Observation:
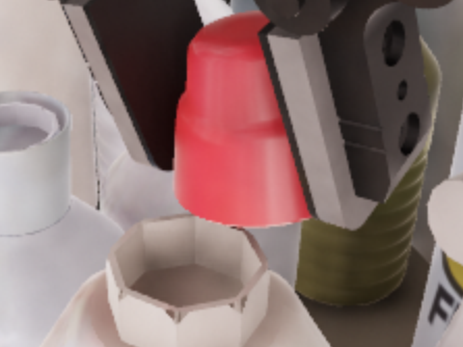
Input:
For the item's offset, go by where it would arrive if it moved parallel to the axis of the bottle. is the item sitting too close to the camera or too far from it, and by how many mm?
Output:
too far from the camera, 11.8 mm
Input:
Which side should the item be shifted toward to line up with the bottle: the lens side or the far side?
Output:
the lens side
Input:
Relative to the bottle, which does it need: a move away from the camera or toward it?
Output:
toward
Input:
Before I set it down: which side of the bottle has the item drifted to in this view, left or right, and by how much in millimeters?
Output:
Right, 14.0 millimeters
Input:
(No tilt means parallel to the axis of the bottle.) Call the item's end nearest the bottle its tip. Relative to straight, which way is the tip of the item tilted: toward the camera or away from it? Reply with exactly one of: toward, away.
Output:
toward
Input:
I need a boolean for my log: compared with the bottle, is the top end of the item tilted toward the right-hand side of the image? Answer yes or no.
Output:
no
